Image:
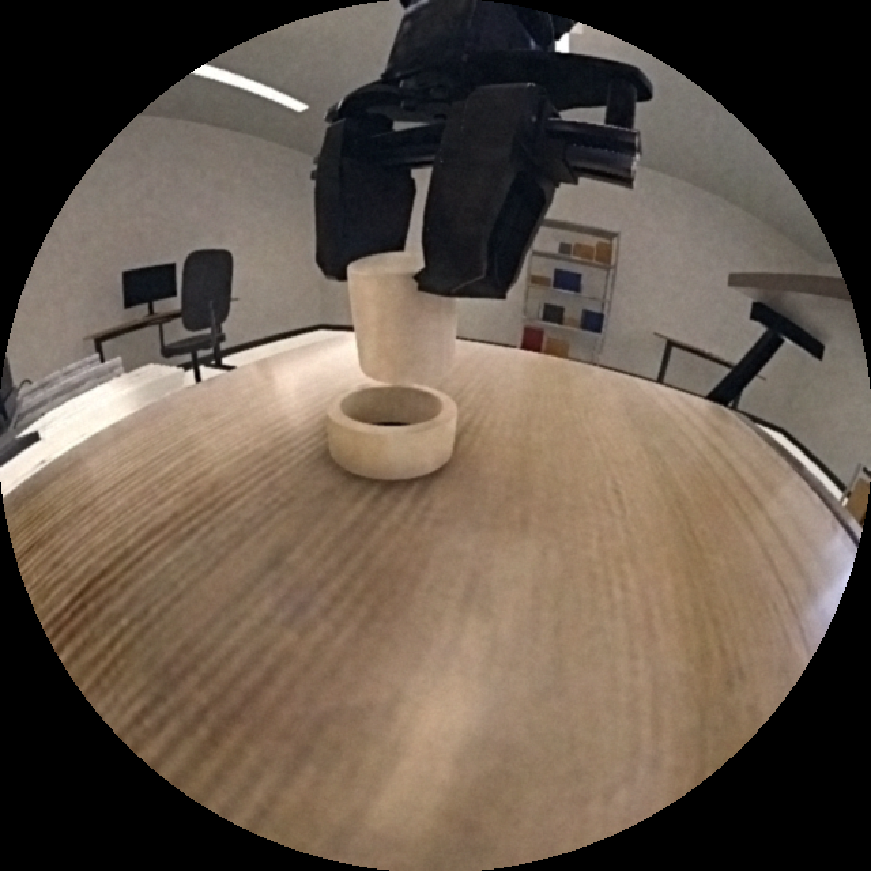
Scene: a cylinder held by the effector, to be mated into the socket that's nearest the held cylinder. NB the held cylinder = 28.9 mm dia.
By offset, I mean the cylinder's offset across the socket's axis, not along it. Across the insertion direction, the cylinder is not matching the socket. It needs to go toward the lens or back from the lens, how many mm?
Toward the lens, 2.9 mm.
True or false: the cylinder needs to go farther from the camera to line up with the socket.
False
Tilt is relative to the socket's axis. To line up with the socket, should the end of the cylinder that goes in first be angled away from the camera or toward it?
toward
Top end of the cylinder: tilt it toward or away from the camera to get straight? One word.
away
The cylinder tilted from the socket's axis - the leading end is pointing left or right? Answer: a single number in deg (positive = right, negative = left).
5
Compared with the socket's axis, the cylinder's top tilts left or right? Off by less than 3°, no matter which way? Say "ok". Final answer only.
left
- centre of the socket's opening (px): [391, 402]
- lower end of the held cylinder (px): [406, 358]
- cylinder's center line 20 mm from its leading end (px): [404, 295]
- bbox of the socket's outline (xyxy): [340, 385, 443, 424]
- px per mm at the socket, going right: 3.2
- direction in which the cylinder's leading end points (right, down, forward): [-0.01, 0.70, 0.71]
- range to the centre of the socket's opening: 9.4 cm
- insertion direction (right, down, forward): [-0.07, 0.88, 0.47]
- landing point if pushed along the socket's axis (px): [405, 398]
